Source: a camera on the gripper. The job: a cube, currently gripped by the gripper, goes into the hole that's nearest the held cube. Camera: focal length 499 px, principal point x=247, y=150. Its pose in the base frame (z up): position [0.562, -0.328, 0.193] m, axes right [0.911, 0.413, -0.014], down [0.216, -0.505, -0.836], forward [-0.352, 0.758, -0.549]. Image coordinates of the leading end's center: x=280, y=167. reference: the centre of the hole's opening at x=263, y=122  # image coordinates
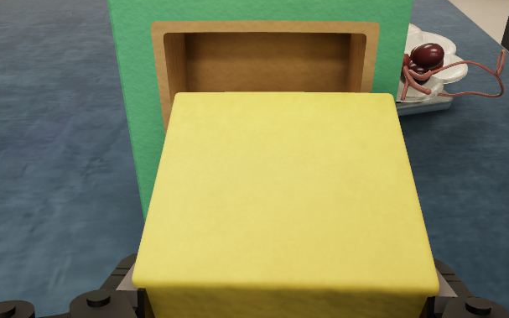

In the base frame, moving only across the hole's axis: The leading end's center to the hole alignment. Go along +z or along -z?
+z

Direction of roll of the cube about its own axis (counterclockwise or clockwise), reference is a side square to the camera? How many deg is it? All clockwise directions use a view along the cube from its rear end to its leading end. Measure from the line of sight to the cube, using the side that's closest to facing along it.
1 degree clockwise

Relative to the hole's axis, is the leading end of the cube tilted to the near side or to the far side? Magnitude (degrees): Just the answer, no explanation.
10 degrees to the near side

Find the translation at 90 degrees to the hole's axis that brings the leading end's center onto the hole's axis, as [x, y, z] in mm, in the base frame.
[-6.4, -2.4, 10.0]

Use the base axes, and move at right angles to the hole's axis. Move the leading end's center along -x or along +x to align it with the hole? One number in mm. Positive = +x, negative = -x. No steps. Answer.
-6.4

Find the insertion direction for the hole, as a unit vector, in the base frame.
[-0.36, 0.93, 0.00]

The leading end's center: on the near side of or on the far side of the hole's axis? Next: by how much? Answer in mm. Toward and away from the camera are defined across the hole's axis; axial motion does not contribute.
9.8 mm to the far side

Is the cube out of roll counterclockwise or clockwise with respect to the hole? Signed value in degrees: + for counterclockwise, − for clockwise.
0
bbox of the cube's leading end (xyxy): [174, 88, 393, 229]
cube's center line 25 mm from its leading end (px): x=280, y=221
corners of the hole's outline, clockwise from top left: x=162, y=31, x=368, y=32, x=347, y=198, x=180, y=193
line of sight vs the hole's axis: 30 degrees
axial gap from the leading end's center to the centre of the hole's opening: 15.6 mm
